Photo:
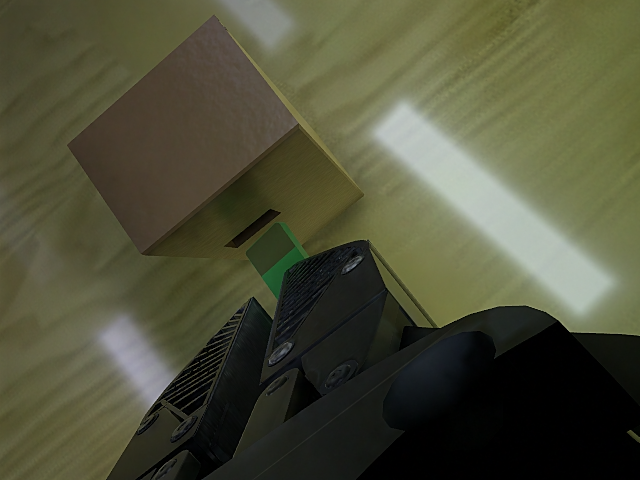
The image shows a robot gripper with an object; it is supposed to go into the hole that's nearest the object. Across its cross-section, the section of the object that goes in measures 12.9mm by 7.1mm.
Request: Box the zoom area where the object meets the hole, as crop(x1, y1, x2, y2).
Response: crop(190, 150, 320, 280)
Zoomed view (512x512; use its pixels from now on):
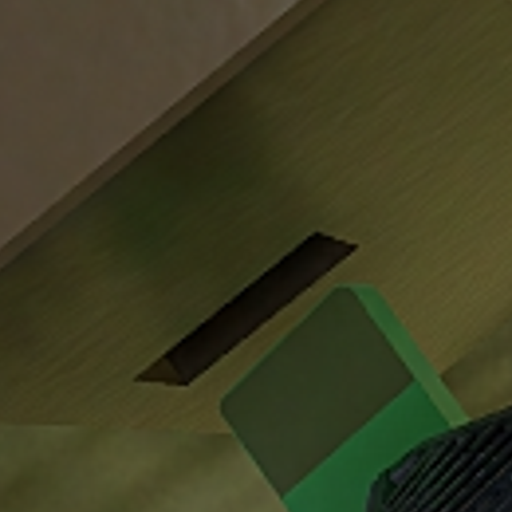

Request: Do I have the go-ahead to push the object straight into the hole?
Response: Not yet. Swing the object's rear end 6 deg to the near side, pivoting on its leading end. Move the object 1.7 mm left. Then slide it straight in.
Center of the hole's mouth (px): [248, 312]
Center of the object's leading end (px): [290, 328]
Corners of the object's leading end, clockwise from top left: [209, 380], [346, 278], [368, 277], [237, 375]
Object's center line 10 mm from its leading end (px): [371, 443]
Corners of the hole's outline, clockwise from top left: [131, 380], [315, 231], [359, 247], [186, 386]
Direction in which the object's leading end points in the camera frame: [-0.58, -0.81, 0.06]
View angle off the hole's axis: 75 deg
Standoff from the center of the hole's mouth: 2.8 mm
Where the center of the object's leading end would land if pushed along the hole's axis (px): [267, 297]
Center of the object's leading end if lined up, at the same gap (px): [271, 343]
